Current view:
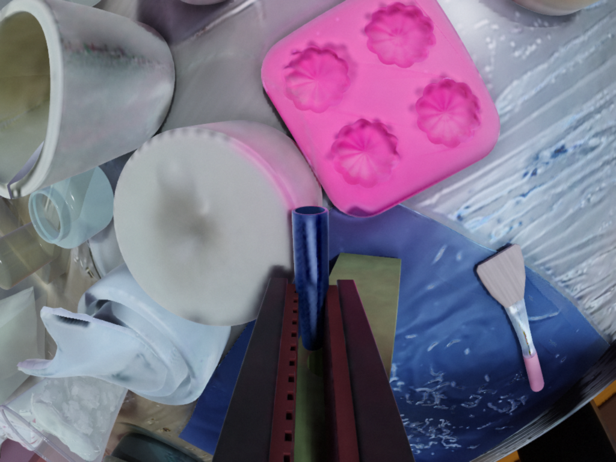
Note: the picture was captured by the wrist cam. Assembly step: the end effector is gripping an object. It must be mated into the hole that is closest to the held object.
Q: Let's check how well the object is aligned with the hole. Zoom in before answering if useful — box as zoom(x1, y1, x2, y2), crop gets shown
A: zoom(210, 220, 390, 400)
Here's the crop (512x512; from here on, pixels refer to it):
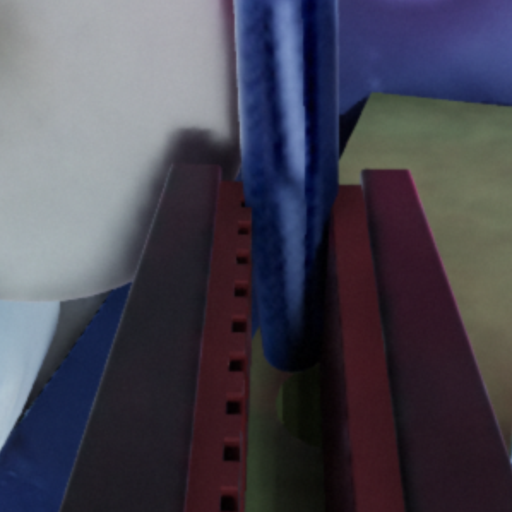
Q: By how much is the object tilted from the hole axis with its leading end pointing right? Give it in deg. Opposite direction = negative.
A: 1
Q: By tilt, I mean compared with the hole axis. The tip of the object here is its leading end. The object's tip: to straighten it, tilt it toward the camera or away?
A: Away, by 3°.
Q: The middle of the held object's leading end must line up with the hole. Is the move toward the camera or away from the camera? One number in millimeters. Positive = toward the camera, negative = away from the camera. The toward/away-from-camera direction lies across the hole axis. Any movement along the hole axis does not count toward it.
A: 1.9
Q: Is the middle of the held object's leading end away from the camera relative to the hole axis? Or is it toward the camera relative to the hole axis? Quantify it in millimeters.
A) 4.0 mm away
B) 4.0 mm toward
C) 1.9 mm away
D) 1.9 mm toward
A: C
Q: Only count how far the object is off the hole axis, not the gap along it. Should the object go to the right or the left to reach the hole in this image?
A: The right
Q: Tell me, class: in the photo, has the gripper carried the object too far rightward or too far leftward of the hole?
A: It has carried it too far leftward.
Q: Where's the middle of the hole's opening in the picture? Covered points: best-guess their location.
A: (340, 403)
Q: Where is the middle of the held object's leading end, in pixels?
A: (294, 359)
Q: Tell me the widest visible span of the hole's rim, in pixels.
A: 129 px
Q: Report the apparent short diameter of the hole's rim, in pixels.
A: 89 px
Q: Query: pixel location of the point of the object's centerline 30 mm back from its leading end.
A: (287, 85)
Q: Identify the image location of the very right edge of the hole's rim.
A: (406, 402)
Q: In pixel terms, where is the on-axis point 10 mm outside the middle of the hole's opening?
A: (343, 330)
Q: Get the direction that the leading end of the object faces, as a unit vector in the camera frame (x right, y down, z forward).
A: [0.03, 0.94, 0.33]
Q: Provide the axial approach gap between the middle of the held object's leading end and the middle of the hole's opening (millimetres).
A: 4.5 mm
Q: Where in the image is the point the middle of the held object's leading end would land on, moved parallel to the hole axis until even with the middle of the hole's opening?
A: (294, 390)
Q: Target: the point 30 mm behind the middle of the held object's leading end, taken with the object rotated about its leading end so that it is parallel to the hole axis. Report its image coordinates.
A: (291, 93)
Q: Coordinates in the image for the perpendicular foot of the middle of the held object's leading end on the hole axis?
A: (341, 371)
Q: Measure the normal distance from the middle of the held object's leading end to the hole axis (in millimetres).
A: 5.1 mm
